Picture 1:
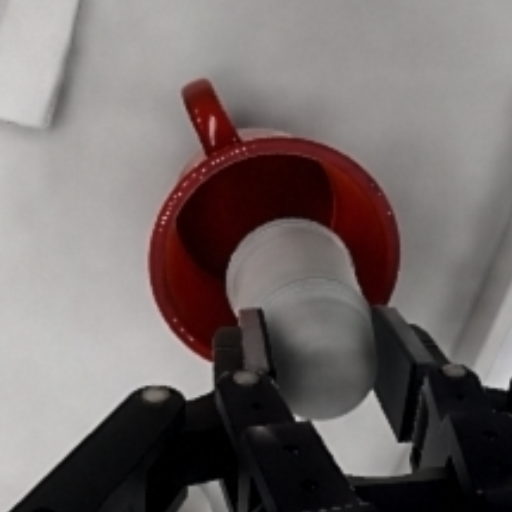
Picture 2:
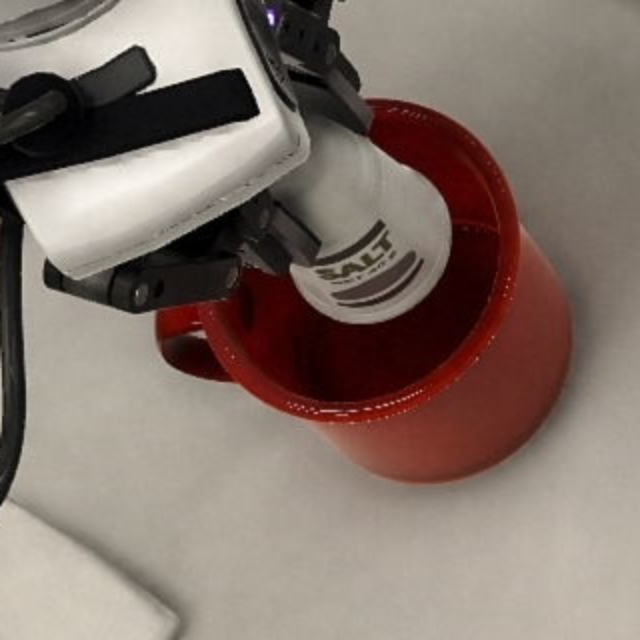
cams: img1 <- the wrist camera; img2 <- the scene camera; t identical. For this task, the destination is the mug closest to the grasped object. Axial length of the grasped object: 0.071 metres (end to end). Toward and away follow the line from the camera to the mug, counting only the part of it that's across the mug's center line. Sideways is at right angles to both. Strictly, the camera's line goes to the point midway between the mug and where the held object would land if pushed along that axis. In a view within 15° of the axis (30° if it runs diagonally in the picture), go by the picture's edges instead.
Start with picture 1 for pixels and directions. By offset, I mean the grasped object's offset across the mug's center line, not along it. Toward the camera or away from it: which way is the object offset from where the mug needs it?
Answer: Away

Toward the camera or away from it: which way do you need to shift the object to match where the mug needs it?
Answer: Toward

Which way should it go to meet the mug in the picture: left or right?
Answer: Left

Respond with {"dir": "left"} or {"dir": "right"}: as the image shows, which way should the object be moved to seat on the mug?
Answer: {"dir": "left"}

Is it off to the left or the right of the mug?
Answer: right
